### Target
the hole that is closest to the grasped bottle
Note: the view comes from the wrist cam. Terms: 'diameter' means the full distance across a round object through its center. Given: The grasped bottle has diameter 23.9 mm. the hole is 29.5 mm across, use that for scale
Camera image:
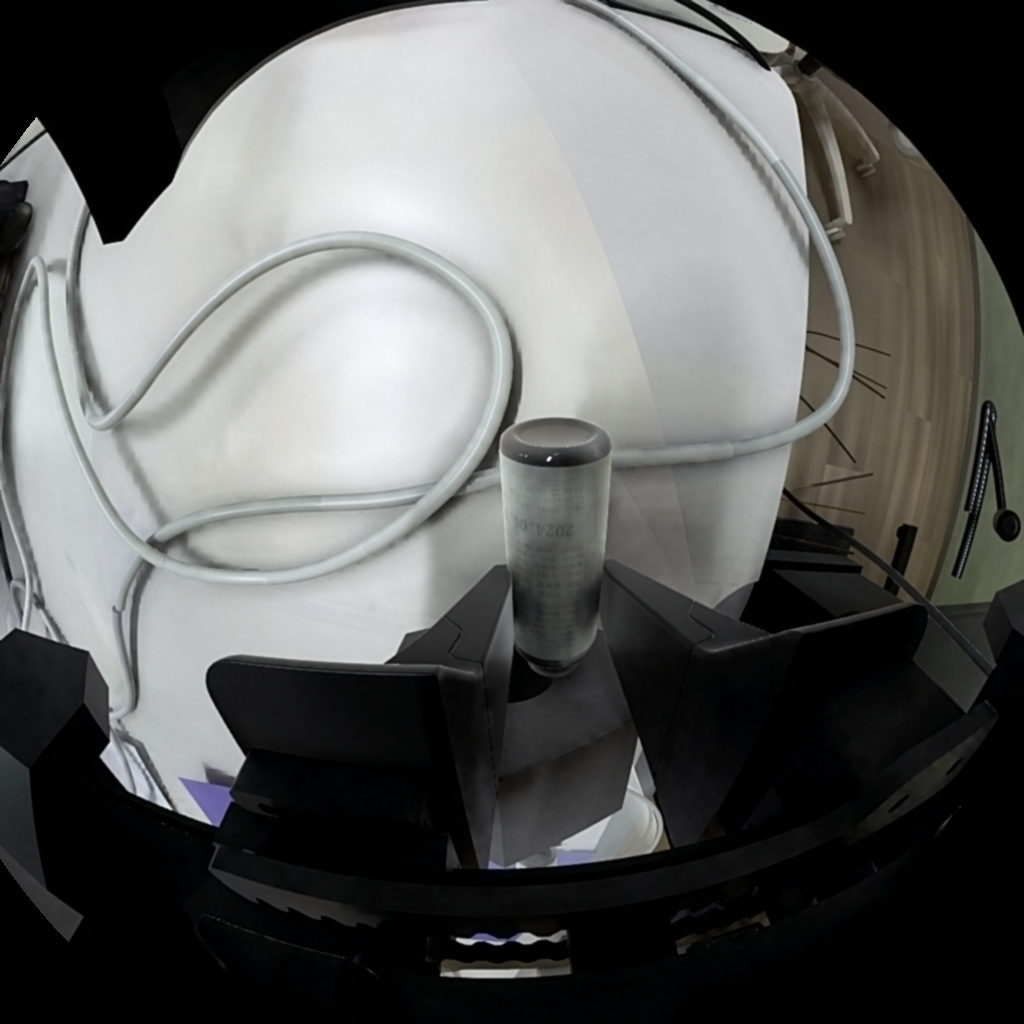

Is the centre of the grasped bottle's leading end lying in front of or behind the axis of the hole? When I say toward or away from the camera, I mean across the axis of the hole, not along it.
behind
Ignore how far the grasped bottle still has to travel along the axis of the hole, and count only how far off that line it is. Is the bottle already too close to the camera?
No
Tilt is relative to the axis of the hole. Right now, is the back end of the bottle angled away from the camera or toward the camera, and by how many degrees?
Toward the camera, 15 degrees
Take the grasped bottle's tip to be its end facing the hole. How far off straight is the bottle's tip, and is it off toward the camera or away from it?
15°, away from the camera
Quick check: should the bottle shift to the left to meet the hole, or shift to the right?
It should shift to the left.
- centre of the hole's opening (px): [506, 671]
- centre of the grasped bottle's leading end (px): [553, 656]
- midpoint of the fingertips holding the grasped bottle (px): [549, 581]
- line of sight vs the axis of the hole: 53 deg
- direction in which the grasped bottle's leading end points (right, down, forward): [0.05, 0.86, 0.51]
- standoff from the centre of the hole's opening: 0.002 m
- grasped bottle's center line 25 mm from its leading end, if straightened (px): [554, 582]
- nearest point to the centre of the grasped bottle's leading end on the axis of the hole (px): [505, 665]
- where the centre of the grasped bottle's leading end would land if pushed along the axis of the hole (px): [553, 662]
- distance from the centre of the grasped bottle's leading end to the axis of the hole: 0.015 m
